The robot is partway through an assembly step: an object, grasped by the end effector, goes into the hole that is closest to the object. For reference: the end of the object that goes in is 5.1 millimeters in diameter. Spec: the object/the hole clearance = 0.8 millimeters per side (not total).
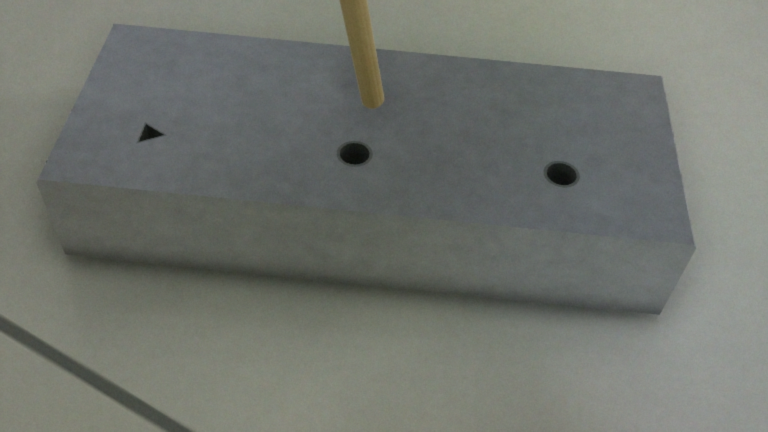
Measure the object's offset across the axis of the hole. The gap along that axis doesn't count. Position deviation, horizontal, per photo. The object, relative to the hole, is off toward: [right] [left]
Right
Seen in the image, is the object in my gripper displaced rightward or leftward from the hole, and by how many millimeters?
Rightward, 3.6 mm
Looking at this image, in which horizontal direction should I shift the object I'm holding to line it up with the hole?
To the left.
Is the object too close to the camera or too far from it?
Too far
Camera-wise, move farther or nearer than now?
Nearer
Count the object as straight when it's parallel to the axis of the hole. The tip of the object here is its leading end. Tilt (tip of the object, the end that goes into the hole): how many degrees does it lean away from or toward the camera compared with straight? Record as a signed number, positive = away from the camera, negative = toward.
6°
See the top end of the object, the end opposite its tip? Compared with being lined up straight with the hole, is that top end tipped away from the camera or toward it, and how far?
Toward the camera, 6 degrees.
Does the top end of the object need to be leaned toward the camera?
No
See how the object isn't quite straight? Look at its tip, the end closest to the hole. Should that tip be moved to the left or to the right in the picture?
Left
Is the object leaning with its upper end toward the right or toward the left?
Its upper end is leaning toward the left.
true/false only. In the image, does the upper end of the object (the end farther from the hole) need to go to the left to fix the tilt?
false
